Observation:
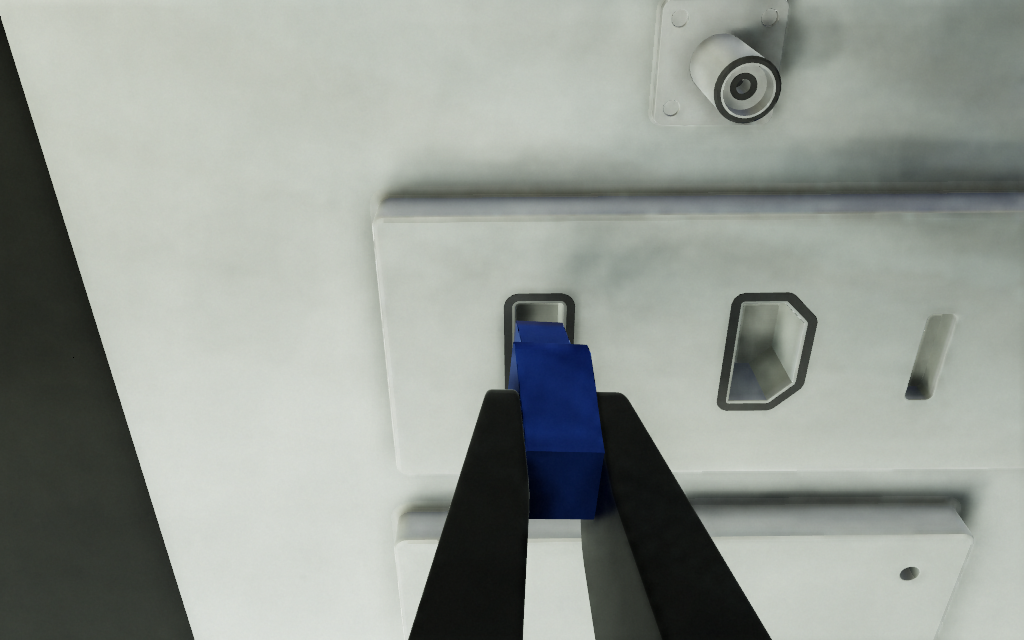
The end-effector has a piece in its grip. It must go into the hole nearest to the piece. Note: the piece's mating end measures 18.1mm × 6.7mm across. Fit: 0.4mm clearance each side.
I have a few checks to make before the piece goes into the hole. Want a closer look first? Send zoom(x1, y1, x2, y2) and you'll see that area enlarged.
zoom(250, 150, 740, 640)
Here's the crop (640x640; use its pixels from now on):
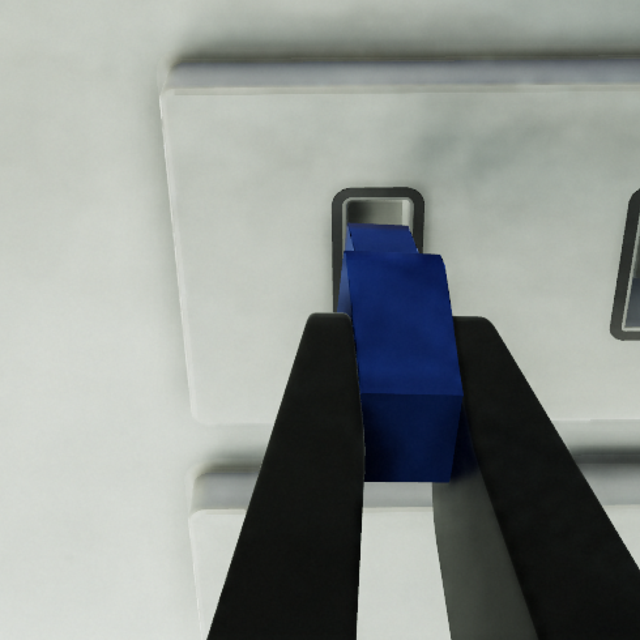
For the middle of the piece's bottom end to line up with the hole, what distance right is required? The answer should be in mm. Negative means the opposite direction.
1.2
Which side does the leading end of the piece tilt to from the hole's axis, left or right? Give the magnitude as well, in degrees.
5.8° left
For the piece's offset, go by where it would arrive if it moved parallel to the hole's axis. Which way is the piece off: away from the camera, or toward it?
toward
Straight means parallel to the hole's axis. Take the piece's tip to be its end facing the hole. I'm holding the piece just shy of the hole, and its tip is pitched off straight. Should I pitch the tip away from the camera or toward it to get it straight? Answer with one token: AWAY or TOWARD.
TOWARD
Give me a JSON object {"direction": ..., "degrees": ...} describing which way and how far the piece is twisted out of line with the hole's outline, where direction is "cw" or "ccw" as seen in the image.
{"direction": "cw", "degrees": 6.1}
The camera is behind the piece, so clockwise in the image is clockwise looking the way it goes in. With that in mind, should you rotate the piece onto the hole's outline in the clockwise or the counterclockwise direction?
Rotate it in the counterclockwise direction.
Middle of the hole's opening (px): [377, 269]
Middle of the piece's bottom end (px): [368, 297]
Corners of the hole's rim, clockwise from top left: [346, 201], [409, 200], [405, 332], [346, 333]
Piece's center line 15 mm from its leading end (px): [388, 372]
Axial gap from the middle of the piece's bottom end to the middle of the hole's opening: 13.3 mm
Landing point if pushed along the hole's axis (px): [365, 236]
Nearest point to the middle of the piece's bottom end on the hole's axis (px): [381, 333]
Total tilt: 7.4°
